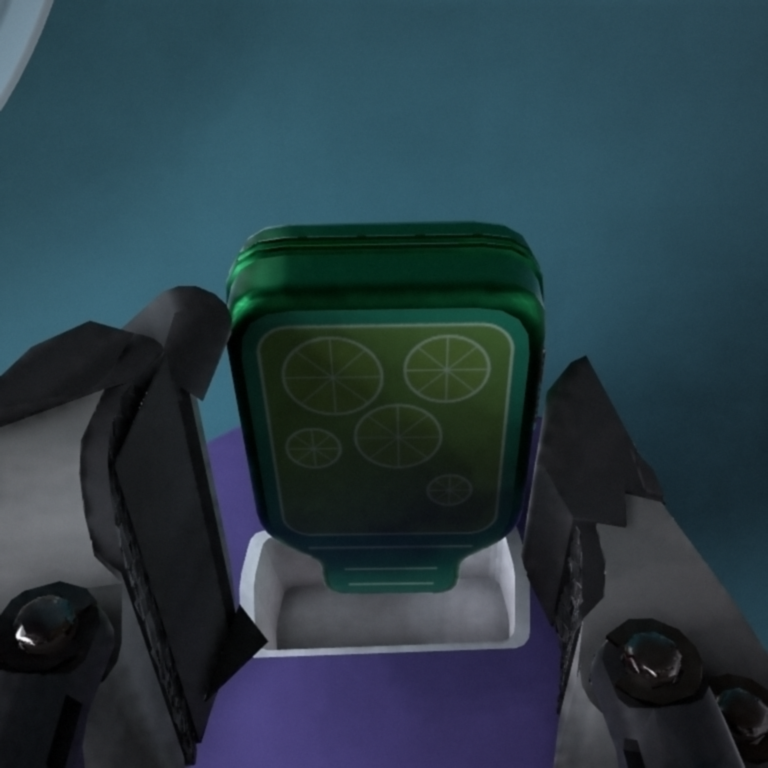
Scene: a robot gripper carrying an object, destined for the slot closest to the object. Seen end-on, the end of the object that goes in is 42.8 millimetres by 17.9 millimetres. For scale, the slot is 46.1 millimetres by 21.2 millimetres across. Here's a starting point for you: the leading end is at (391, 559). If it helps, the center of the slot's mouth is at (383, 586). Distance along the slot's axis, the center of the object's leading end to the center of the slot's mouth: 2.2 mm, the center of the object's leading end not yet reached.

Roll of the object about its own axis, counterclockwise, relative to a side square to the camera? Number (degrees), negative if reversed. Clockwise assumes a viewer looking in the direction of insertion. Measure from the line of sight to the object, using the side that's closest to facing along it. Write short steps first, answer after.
Across its leading end, its midline runs from (328, 559) to (454, 558)
Square to the camera, that would run from (328, 560) to (454, 557)
So it's rolled about 1° clockwise
Answer: -1

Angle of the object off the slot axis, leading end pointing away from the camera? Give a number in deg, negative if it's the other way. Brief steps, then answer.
If it were straight, the object would be seen about 24° from end-on
It's seen about 37° from end-on
Its back end leans 37 - 24 = 13° away from the camera, so its leading end points toward the camera
Answer: -13

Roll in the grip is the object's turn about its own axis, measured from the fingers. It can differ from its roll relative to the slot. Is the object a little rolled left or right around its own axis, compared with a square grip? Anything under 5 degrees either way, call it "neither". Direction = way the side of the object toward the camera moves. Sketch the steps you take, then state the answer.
Across its leading end, its midline runs from (328, 559) to (454, 558)
Square in the fingers, that would run from (328, 560) to (454, 558)
So it's rolled about 0°
Answer: neither

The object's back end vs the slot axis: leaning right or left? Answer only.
right

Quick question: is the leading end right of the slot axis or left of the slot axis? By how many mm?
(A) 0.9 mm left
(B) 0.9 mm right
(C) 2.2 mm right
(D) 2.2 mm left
C

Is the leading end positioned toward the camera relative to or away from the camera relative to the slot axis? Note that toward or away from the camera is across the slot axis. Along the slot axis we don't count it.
away

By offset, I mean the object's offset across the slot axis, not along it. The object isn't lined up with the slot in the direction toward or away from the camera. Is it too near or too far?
Too far

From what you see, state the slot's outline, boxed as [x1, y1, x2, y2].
[249, 525, 521, 651]

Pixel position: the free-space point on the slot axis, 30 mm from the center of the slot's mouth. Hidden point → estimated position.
(368, 506)

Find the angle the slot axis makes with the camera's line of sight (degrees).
23 degrees

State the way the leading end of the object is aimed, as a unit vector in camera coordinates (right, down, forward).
[0.02, 0.74, 0.67]

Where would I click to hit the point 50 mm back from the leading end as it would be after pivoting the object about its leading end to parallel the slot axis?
(366, 399)

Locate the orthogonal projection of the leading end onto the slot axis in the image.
(382, 581)

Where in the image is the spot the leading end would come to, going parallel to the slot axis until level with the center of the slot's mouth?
(392, 564)

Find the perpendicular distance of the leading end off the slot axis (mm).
4.4 mm
